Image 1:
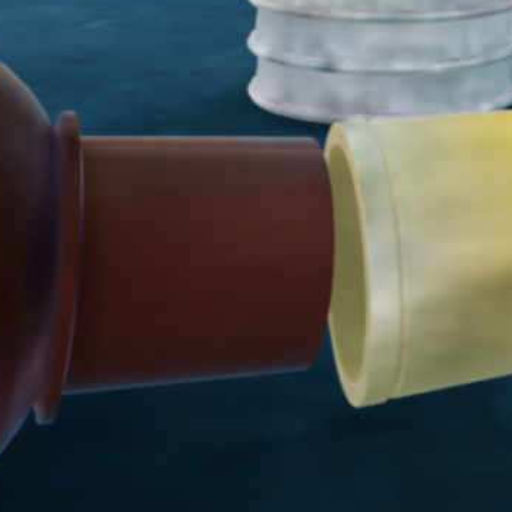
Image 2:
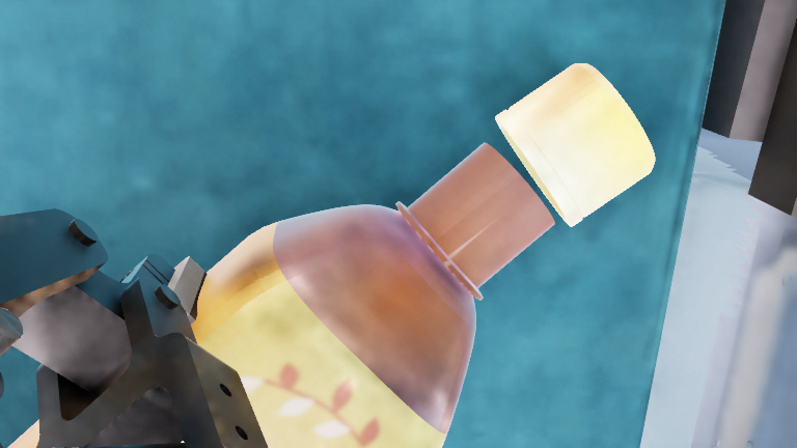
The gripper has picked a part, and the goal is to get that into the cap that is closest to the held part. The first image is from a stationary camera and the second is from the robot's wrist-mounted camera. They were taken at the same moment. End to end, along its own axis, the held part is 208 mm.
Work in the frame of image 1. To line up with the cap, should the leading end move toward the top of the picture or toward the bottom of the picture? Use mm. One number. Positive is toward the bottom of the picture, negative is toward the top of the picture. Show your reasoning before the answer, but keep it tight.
Leading end at (305, 251), cap at (343, 261)
Gap along the axis ≈ 4.0 mm
Pushed straight in, it lands at (342, 245)
Its miss has a component of 15.7 px toward the top of the picture
Scale that way ≈ 9.14 px/mm
Offset = 15.7 / 9.14 = 1.7 mm
Answer: 1.7
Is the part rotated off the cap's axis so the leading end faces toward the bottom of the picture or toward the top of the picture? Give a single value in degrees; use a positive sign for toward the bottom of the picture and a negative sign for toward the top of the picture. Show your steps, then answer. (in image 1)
Leading end at (305, 251)
20 mm back along its center line: (102, 262)
If it were straight, that would be at (101, 279)
The difference has a component of 16.2 px toward the top of the picture
At about 10.05 px/mm, that's 16.2 / 10.05 = 1.6 mm
Its rear end leans asin(1.6 / 20) = 5° that way, so its leading end points toward the bottom of the picture
Answer: 5
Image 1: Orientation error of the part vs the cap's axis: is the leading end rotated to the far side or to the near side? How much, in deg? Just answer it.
Far side, 7°
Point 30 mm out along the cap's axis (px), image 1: (34, 306)
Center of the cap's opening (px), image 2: (532, 172)
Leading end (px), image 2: (519, 183)
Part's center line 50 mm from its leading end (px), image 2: (357, 323)
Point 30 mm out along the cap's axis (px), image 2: (427, 243)
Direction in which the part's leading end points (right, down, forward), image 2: [0.75, -0.66, -0.05]
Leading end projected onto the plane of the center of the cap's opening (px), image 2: (533, 173)
